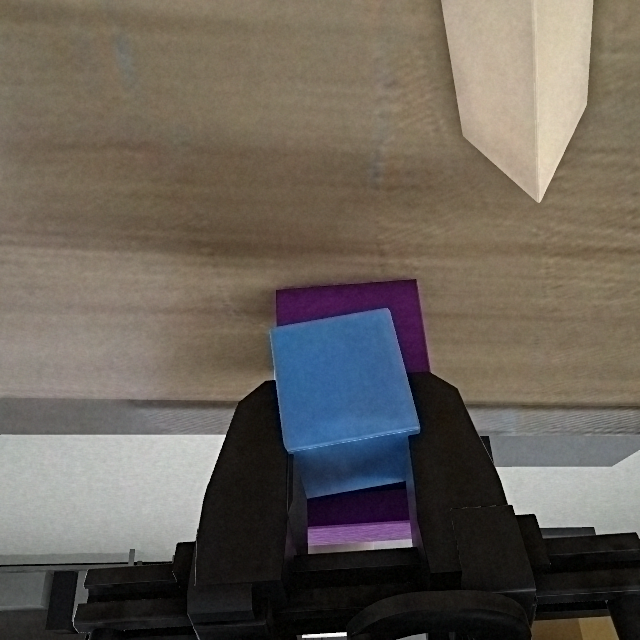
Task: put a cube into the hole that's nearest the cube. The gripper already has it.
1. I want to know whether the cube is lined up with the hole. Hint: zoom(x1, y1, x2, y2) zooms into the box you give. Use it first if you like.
zoom(240, 360, 480, 600)
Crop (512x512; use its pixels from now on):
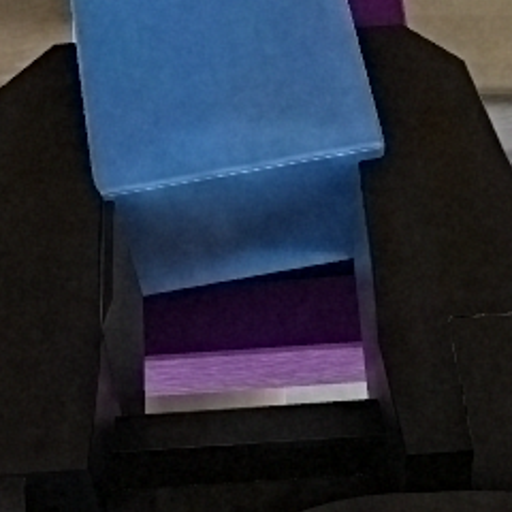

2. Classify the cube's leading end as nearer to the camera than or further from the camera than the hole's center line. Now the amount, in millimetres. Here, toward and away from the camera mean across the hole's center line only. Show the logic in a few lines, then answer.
Leading end at [229, 152], hole at [252, 156]
Gap along the axis ≈ 11.6 mm
Pushed straight in, it lands at [231, 186]
Its miss has a component of 28.7 px nearer to the camera
Scale that way ≈ 7.85 px/mm
Offset = 28.7 / 7.85 = 3.7 mm
=> nearer, 3.7 mm

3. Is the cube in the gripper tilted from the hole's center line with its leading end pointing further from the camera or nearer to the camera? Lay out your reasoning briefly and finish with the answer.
Leading end at [229, 152]
20 mm back along its center line: [218, 71]
If it were straight, that would be at [224, 83]
The difference has a component of 12.9 px further from the camera
At about 9.08 px/mm, that's 12.9 / 9.08 = 1.4 mm
Its rear end leans asin(1.4 / 20) = 4° that way, so its leading end points nearer to the camera
=> nearer

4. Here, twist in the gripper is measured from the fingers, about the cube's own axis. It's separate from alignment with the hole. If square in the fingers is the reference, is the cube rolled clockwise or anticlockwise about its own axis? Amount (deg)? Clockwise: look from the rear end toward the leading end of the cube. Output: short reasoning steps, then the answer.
Across its leading end, its midline runs from [112, 173] to [345, 132]
Square in the fingers, that would run from [111, 161] to [347, 143]
So it's rolled about 6° anticlockwise
=> anticlockwise, 6 deg

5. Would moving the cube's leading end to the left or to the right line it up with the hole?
right

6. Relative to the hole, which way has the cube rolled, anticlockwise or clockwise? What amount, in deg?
anticlockwise, 6 deg

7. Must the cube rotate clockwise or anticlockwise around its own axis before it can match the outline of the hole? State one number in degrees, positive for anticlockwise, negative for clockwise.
-6

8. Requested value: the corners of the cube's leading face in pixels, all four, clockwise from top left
[97, 59], [318, 20], [376, 256], [129, 300]

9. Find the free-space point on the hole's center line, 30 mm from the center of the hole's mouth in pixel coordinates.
[249, 55]

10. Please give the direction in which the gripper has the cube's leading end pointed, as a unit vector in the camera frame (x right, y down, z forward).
[0.09, 0.56, 0.82]
